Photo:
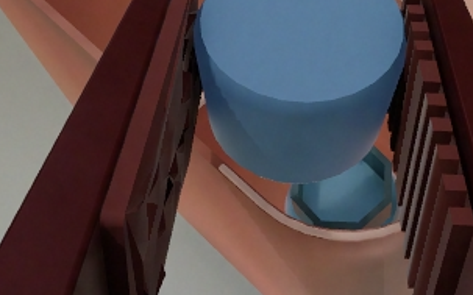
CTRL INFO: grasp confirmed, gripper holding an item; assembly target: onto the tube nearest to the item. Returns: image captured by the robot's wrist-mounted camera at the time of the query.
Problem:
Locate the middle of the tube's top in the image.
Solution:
(341, 179)

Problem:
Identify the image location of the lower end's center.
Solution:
(295, 113)

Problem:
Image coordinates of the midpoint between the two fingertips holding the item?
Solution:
(300, 39)

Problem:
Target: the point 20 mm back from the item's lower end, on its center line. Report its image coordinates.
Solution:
(302, 25)

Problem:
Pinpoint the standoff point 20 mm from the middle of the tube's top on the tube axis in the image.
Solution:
(337, 133)

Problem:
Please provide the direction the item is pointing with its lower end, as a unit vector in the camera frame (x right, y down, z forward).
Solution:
[-0.06, 0.64, 0.77]

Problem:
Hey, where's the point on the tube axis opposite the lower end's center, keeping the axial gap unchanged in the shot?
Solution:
(333, 93)

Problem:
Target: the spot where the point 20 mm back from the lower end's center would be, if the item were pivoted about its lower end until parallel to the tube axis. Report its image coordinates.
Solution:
(280, 38)

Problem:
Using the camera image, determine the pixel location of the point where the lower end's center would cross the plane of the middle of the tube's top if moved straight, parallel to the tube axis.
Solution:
(312, 196)

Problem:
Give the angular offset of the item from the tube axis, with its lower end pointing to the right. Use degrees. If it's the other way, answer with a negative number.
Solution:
-9

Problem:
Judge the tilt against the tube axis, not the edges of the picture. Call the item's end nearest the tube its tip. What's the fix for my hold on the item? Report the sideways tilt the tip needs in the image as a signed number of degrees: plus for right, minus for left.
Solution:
9°

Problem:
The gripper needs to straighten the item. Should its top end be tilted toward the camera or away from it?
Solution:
toward

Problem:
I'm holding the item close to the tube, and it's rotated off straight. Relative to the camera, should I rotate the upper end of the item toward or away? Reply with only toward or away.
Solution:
toward

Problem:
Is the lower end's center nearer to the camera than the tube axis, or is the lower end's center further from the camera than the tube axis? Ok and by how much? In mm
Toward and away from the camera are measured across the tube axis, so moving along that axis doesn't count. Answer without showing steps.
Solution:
Nearer, 2.4 mm
